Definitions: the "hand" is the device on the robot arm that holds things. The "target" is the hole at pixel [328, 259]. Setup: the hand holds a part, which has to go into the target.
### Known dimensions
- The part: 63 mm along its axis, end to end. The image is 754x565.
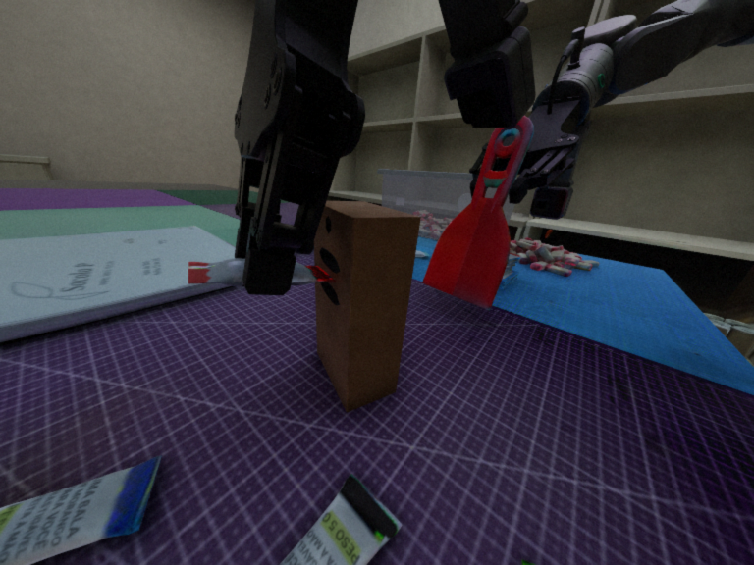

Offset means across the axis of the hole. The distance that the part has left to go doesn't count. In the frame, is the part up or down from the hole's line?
It's down from the line in the frame.

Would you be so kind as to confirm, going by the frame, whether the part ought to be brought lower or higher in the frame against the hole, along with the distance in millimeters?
Higher, 7.8 mm

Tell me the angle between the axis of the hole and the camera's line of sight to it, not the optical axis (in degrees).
72°

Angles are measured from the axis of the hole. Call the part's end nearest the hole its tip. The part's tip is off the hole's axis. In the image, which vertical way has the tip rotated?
Down

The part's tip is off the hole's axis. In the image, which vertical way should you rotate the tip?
Up

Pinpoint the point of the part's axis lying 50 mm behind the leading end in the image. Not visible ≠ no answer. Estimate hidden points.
(223,272)

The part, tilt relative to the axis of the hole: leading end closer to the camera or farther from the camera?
Farther

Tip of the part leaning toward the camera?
No

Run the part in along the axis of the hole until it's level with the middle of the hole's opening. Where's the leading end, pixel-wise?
(328,273)

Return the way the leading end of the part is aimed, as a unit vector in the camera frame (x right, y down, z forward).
[0.81, -0.01, 0.59]

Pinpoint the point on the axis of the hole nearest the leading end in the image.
(326,259)

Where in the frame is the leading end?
(326,273)
